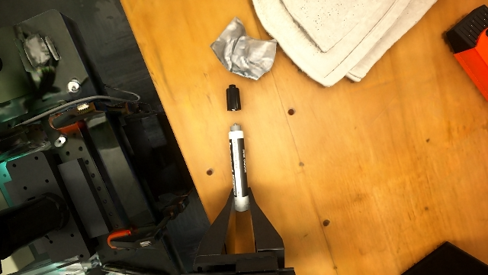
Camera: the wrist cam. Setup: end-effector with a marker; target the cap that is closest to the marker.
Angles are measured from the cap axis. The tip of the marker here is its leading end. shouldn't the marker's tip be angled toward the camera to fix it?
yes
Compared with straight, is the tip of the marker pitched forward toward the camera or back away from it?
The tip is pitched back away from the camera.
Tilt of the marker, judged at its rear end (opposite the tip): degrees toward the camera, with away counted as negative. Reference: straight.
8°
